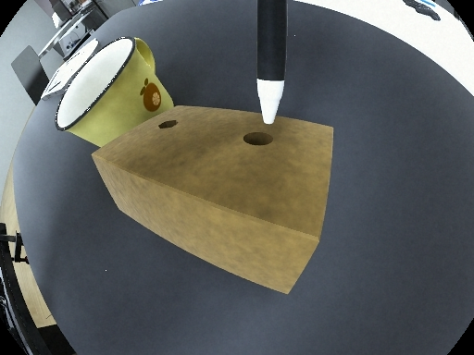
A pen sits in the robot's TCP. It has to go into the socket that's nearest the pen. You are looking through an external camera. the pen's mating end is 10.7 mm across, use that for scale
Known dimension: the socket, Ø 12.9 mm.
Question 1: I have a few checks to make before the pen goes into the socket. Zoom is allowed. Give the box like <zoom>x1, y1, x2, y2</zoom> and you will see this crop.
<zoom>180, 30, 320, 170</zoom>
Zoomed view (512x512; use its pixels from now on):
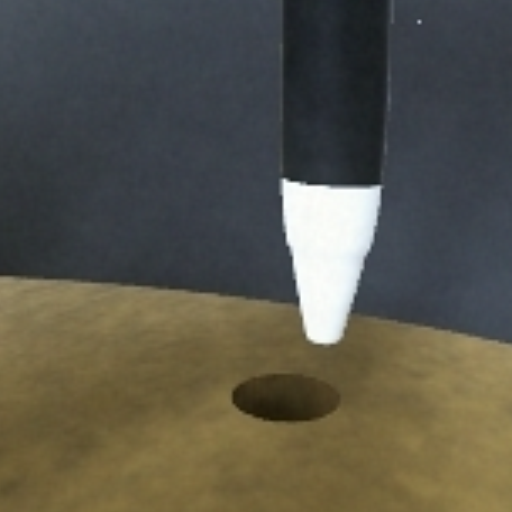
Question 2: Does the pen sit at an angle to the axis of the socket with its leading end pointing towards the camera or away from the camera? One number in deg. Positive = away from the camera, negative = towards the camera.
1
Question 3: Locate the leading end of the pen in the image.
(323, 338)
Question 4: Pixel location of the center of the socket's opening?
(285, 396)
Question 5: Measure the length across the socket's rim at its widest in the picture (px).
109
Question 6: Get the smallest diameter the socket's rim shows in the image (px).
48
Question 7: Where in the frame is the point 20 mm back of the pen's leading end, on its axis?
(332, 163)
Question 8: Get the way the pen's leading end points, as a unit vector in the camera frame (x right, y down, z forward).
[0.02, 0.78, 0.63]
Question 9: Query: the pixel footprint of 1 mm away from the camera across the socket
3.7
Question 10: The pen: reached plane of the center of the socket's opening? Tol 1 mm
no
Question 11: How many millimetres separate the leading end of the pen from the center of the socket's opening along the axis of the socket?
7.4 mm
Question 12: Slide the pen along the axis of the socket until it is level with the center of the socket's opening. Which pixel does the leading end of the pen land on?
(320, 396)
